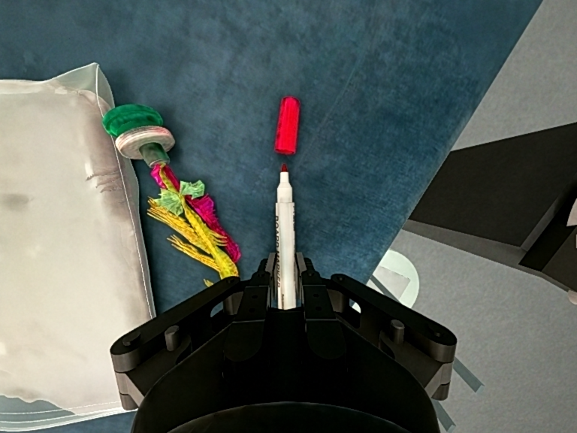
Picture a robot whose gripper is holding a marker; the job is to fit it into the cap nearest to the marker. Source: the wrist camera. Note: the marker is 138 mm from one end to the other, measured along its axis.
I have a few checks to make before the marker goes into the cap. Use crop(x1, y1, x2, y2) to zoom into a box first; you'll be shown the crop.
crop(240, 120, 340, 220)
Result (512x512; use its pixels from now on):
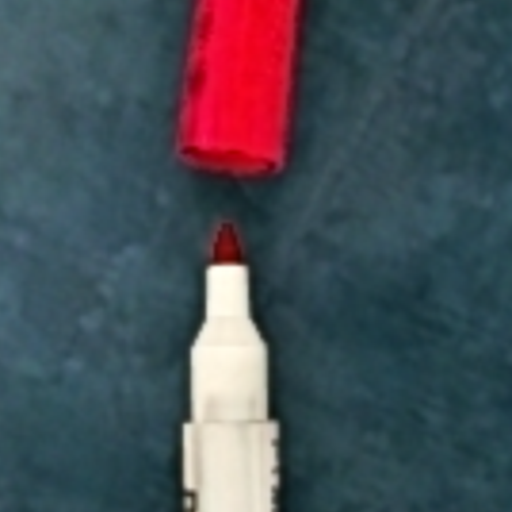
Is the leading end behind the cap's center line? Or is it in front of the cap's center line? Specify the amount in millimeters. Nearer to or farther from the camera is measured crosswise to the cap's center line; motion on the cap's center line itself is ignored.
Can't tell exactly from this view: somewhere between 8.0 mm in front and 5.0 mm behind. A closer look or another angle would help.
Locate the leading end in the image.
(226, 223)
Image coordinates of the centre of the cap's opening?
(230, 161)
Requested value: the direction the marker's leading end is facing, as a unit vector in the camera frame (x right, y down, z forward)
[-0.02, -1.00, -0.09]
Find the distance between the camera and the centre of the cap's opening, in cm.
15.4 cm
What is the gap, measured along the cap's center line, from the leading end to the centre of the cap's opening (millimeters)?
10.0 mm
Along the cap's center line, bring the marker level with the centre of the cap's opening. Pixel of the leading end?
(233, 159)
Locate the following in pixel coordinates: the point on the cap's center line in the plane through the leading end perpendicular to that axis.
(222, 224)
